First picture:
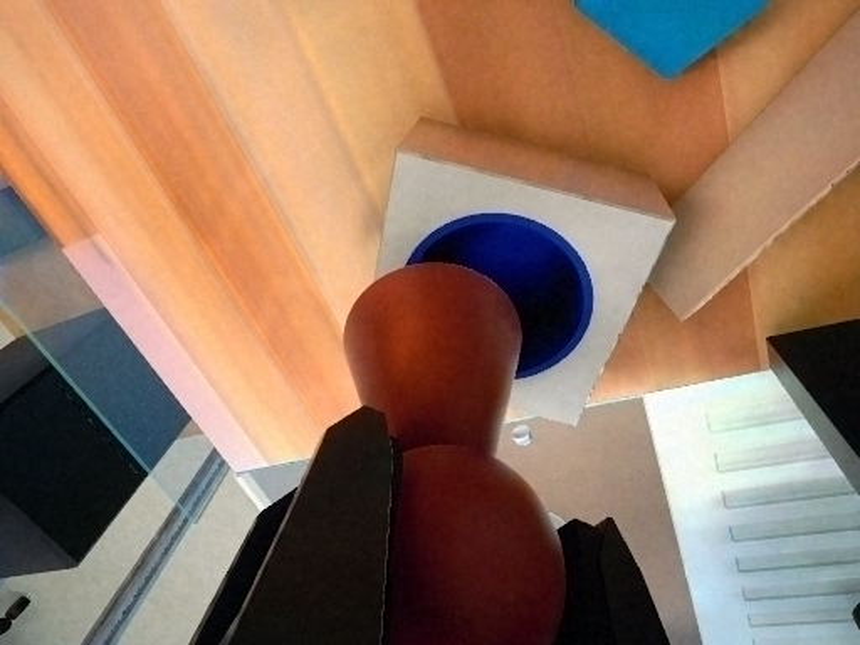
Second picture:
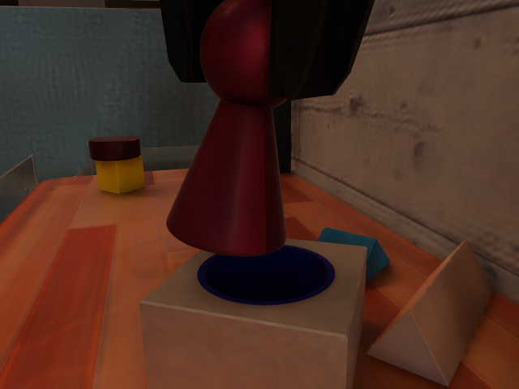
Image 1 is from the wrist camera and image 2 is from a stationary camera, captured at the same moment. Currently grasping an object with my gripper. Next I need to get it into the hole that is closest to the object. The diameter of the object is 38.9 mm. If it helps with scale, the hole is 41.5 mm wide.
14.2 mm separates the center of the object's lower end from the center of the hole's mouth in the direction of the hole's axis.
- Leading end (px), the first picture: (432, 340)
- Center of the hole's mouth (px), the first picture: (493, 304)
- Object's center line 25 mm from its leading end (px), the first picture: (437, 416)
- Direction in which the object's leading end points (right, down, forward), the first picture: [-0.03, -0.53, 0.85]
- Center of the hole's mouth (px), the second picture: (265, 269)
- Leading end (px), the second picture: (226, 231)
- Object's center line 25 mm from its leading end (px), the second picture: (238, 156)
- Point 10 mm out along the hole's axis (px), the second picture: (265, 241)
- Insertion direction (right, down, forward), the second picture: [0.02, 0.96, 0.27]
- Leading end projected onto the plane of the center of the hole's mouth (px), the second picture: (228, 271)
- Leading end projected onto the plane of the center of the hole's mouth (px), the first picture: (441, 307)

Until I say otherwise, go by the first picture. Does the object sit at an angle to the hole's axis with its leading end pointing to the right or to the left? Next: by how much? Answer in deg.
11 deg left

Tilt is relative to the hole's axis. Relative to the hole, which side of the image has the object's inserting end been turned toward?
Left

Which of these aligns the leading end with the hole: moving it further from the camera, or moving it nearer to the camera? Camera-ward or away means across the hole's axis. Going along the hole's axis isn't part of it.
Nearer

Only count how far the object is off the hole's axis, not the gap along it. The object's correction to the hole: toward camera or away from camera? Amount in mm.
Toward camera, 4 mm.

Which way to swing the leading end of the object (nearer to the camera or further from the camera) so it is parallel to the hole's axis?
Nearer
